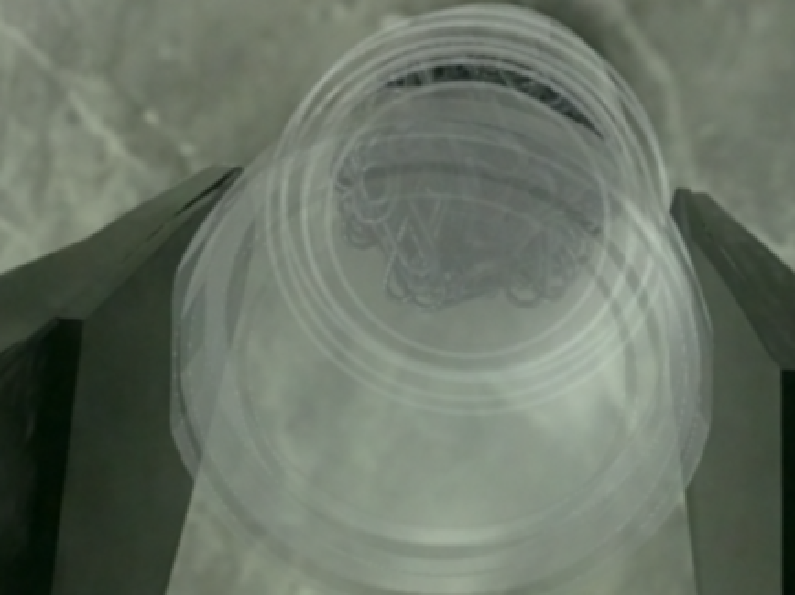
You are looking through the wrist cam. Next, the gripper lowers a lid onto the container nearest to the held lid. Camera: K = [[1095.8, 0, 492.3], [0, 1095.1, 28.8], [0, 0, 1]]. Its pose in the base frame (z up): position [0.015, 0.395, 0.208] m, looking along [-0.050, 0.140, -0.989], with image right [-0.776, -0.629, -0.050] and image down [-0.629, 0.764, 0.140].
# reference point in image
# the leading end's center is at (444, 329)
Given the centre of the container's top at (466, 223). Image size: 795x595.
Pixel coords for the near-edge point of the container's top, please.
(503, 61)

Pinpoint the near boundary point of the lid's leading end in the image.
(499, 90)

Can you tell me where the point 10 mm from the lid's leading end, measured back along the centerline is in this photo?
(436, 373)

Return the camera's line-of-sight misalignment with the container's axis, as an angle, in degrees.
19

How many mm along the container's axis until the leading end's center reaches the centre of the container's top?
32.3 mm

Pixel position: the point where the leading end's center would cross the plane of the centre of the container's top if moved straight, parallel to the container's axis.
(464, 237)

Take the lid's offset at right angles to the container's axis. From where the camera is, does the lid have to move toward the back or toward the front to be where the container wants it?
front

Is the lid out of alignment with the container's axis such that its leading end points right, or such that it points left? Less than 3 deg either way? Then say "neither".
neither

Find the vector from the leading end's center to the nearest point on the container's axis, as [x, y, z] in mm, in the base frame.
[1.1, -1.8, 0.0]

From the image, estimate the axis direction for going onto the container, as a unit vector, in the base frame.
[0.00, 0.00, -1.00]

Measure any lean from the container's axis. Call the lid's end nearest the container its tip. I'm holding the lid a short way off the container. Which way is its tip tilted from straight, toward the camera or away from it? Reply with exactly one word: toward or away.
toward

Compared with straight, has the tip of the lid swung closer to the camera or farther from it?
closer

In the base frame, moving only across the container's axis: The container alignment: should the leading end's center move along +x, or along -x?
+x

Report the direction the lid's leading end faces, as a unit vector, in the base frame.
[0.05, -0.04, -1.00]
